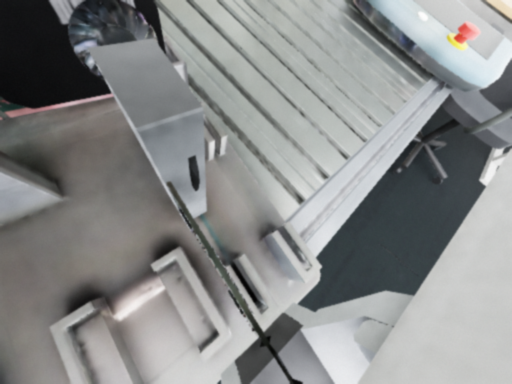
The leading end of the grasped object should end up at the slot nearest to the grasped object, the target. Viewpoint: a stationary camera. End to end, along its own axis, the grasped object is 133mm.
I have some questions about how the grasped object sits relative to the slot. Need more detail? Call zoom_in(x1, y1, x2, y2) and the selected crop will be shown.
zoom_in(60, 94, 350, 384)
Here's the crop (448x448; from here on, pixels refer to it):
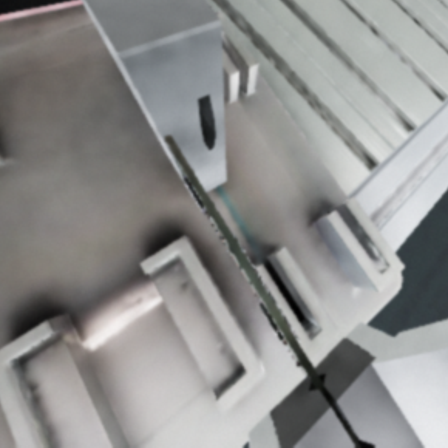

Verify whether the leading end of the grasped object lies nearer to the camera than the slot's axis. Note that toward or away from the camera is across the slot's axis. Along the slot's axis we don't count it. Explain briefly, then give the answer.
Leading end at [177, 158], slot at [208, 127]
Gap along the axis ≈ 1.5 mm
Pushed straight in, it lands at [175, 154]
Its miss has a component of 7.5 px further from the camera
Scale that way ≈ 1.49 px/mm
Offset = 7.5 / 1.49 = 5.0 mm
So: No

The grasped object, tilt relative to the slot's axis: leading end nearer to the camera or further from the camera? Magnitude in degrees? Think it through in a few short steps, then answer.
If it were straight, the grasped object would be seen about 68° from end-on
It's seen about 69° from end-on
Its tail end leans 69 - 68 = 1° further from the camera, so its leading end points nearer to the camera
So: Nearer, 1°
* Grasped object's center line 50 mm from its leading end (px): [278, 324]
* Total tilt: 0°
